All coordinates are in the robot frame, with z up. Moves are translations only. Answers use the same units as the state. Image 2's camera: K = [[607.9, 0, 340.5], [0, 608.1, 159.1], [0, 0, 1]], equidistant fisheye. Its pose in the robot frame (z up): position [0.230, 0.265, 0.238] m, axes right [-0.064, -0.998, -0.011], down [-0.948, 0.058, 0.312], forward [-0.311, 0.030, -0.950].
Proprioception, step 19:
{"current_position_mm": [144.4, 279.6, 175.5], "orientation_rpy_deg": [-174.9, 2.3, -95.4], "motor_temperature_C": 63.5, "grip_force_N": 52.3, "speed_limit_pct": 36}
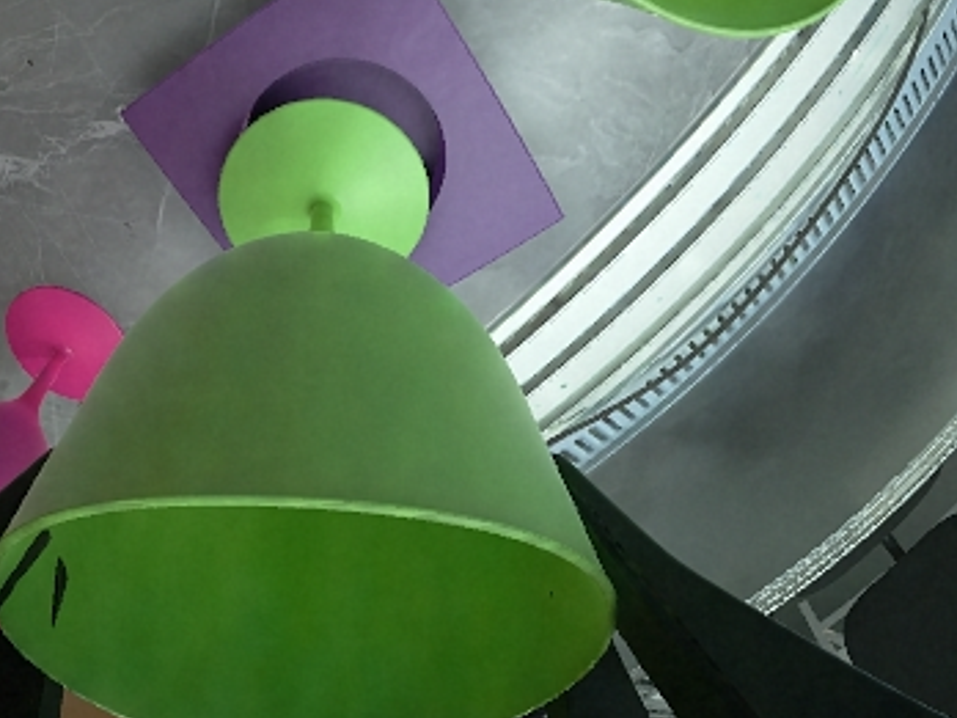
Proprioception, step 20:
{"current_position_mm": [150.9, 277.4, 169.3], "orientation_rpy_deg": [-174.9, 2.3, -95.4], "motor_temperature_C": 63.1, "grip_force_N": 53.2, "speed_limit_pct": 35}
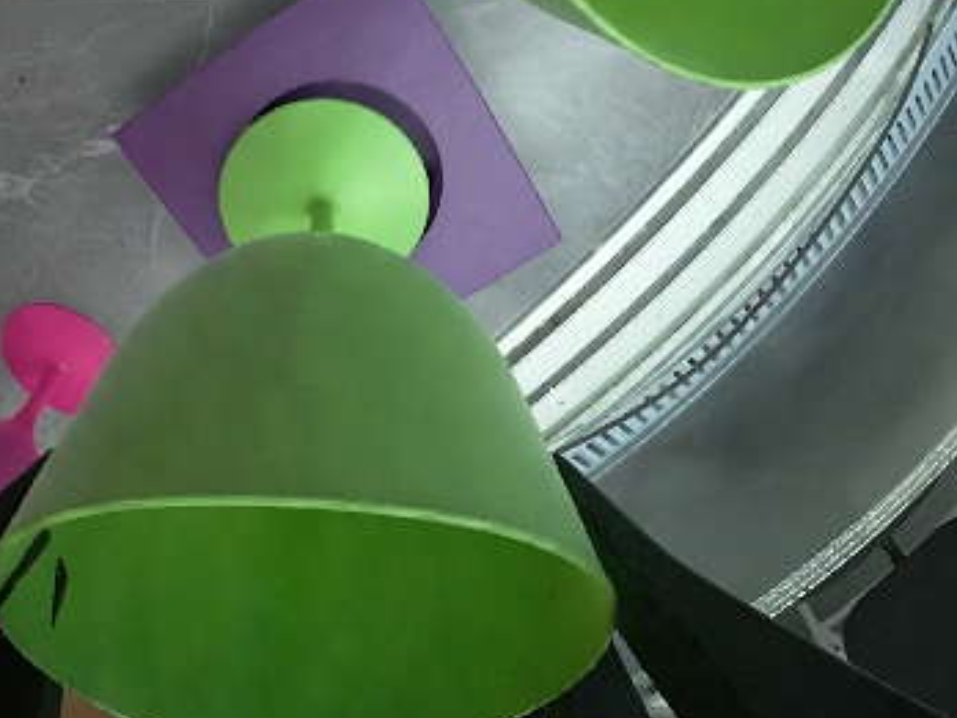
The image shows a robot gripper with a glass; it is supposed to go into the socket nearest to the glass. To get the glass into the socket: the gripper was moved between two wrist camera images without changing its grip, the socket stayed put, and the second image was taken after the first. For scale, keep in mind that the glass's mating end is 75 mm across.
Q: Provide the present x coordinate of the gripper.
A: 150.9 mm
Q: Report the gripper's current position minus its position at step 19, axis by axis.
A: [6.5, -2.2, -6.2]
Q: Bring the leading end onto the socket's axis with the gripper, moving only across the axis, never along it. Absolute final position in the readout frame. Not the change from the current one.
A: [155.7, 272.5, 169.3]
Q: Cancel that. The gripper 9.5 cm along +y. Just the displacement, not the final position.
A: [0.0, 95.0, 0.0]
